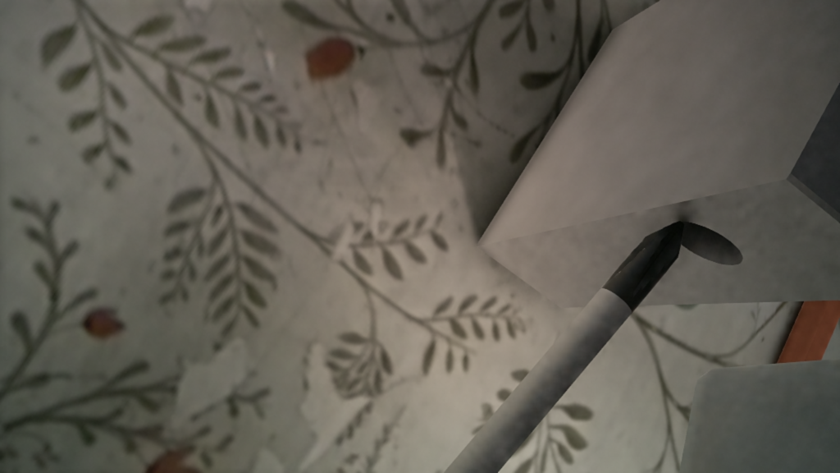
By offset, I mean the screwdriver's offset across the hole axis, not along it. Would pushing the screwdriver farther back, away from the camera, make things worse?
No
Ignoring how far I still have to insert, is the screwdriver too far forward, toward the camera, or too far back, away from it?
It's too far forward.
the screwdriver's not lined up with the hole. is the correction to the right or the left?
to the right
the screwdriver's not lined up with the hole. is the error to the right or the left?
to the left
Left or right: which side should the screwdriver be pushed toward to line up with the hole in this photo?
right
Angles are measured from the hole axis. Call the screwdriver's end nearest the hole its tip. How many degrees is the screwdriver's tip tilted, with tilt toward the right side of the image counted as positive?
10°
